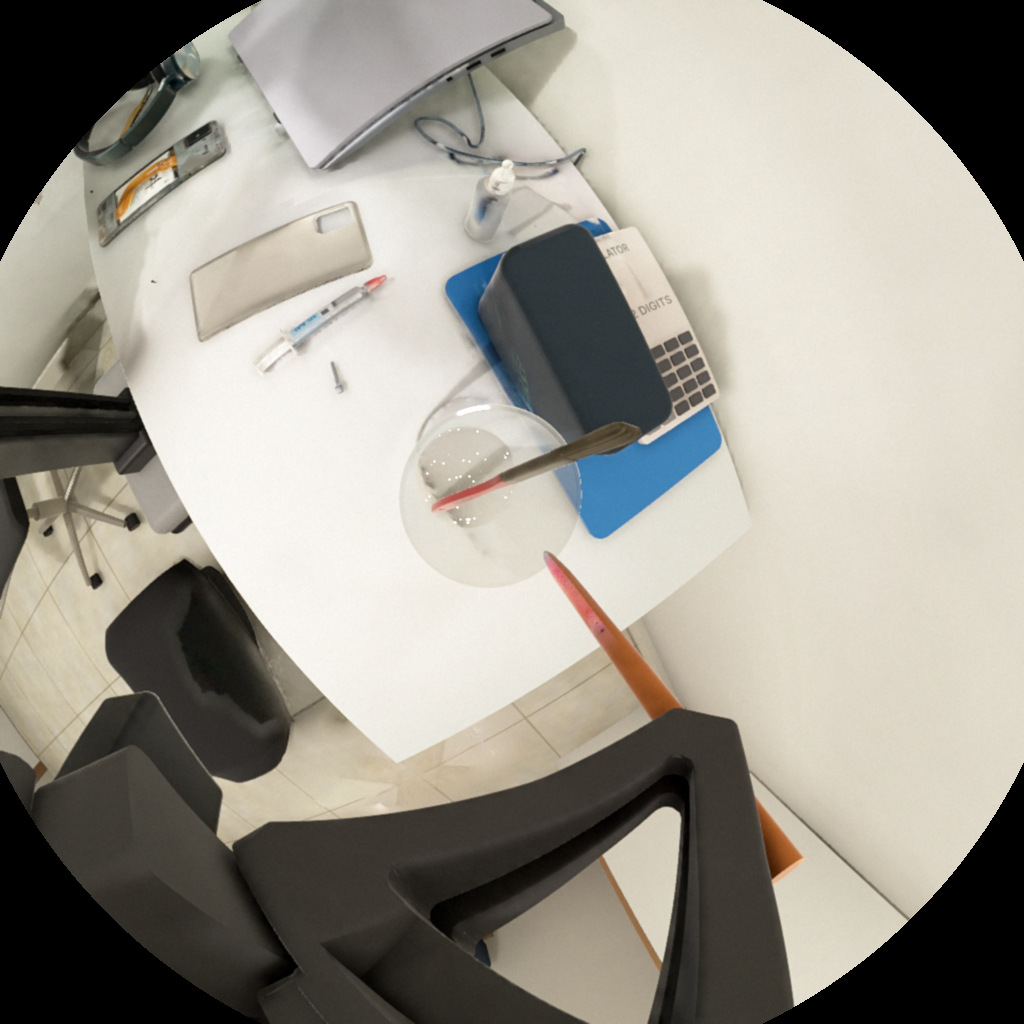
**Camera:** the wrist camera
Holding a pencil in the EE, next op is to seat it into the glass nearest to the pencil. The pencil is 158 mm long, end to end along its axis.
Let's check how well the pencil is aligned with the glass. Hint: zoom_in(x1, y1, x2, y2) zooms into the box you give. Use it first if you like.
zoom_in(310, 230, 770, 690)
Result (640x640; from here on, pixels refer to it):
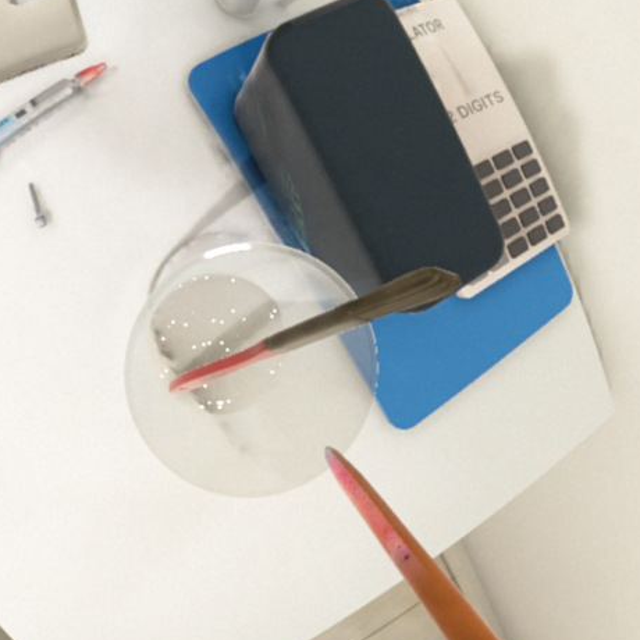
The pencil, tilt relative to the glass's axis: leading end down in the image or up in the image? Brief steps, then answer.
Leading end at (327,448)
50 mm back along its center line: (375,512)
If it were straight, that would be at (388,501)
The difference has a component of 9.5 px down in the image
At about 3.66 px/mm, that's 9.5 / 3.66 = 2.6 mm
Its back end leans asin(2.6 / 50) = 3° that way, so its leading end points up in the image
=> up
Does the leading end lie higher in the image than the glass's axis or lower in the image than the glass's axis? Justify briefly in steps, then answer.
Leading end at (327,448), glass at (256,374)
Gap along the axis ≈ 0.3 mm
Pushed straight in, it lands at (327,448)
Its miss has a component of 77.8 px down in the image
Scale that way ≈ 3.01 px/mm
Offset = 77.8 / 3.01 = 25.8 mm
=> lower
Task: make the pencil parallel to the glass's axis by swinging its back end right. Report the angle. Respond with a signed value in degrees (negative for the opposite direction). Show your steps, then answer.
Leading end at (327,448)
50 mm back along its center line: (375,512)
If it were straight, that would be at (388,501)
The difference has a component of 11.8 px left
At about 3.65 px/mm, that's 11.8 / 3.65 = 3.2 mm
Its back end leans asin(3.2 / 50) = 4° that way, so its leading end points right
=> 4
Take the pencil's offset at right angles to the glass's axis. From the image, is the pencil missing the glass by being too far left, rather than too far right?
No
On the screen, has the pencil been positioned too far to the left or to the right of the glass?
It has been positioned too far to the right.
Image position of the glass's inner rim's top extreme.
(256,249)
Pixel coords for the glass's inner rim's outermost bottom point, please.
(258,492)
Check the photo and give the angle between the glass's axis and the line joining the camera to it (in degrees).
14
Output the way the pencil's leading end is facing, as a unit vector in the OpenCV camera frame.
[-0.17, -0.23, 0.96]
